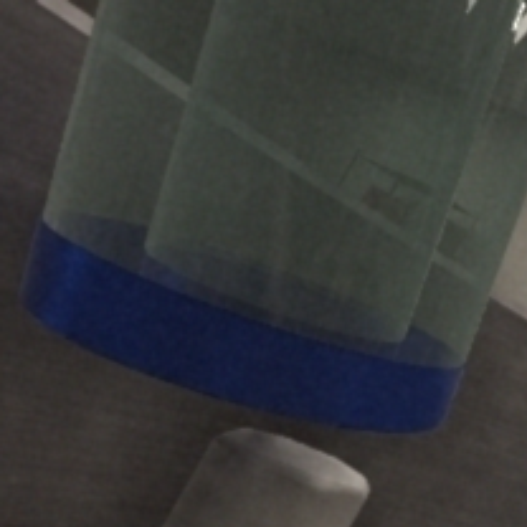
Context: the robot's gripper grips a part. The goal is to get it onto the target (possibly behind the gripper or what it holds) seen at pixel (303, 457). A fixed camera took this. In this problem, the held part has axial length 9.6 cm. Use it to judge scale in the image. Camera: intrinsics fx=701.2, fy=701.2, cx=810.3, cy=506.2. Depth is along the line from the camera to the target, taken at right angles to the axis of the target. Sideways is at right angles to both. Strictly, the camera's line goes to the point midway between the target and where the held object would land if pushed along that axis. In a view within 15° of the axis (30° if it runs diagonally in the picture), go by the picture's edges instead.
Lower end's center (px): (265, 363)
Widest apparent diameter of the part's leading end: 444 px
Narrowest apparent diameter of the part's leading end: 83 px
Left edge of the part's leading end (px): (30, 288)
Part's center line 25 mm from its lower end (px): (361, 68)
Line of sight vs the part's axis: 76°
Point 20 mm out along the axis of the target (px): (411, 268)
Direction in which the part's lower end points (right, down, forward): [-0.42, 0.89, 0.16]
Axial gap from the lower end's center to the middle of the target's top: 6.8 mm
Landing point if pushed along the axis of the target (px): (224, 433)
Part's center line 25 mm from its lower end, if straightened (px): (412, 107)
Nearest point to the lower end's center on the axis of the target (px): (340, 392)
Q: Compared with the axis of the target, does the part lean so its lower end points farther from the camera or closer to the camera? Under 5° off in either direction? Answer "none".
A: Farther
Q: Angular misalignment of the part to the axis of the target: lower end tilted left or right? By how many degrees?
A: Right, 9°
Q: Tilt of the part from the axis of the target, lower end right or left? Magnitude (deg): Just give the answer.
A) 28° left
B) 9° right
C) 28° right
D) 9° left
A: B
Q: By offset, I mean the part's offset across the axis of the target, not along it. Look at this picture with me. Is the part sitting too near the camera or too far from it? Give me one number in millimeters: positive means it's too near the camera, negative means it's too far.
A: +2.9 mm
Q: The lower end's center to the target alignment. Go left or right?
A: Right
